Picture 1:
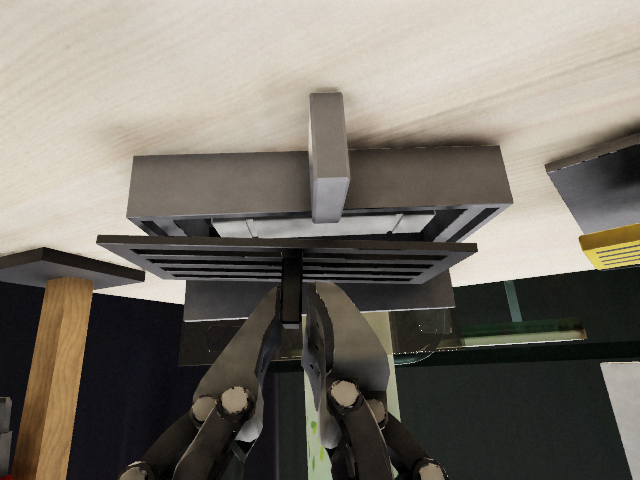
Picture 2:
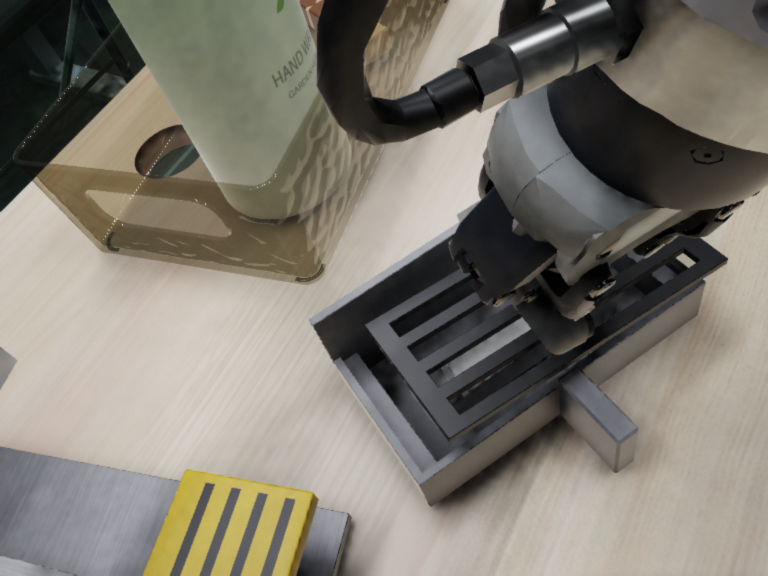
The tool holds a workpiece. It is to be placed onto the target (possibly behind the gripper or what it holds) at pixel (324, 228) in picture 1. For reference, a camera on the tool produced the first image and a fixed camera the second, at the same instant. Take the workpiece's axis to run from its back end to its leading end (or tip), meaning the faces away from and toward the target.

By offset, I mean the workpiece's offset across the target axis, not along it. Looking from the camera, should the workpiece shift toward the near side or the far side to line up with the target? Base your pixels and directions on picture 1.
Far side

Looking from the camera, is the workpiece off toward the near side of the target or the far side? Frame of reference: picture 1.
Near side

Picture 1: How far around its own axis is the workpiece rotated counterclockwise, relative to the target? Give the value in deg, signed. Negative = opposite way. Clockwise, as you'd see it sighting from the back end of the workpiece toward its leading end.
-0.8

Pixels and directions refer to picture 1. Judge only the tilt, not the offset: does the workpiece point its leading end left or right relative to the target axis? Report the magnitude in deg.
3.6 deg right

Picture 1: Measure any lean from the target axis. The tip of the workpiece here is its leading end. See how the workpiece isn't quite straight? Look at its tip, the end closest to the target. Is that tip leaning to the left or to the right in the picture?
Right

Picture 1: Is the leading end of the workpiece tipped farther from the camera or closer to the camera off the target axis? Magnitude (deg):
0.6 deg closer
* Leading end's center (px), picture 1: (293, 260)
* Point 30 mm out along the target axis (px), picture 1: (328, 295)
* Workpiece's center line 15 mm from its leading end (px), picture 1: (292, 295)
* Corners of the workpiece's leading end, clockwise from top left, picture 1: (97, 234), (477, 242), (421, 277), (164, 273)
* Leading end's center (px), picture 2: (542, 297)
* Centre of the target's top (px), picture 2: (512, 331)
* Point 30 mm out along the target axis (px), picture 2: (506, 290)
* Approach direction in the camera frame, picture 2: [0.22, 0.57, 0.79]
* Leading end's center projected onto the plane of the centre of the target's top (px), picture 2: (544, 317)
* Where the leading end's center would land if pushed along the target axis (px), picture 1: (292, 227)

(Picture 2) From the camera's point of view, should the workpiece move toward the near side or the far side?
Toward the near side.

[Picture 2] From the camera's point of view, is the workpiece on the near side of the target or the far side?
The far side.
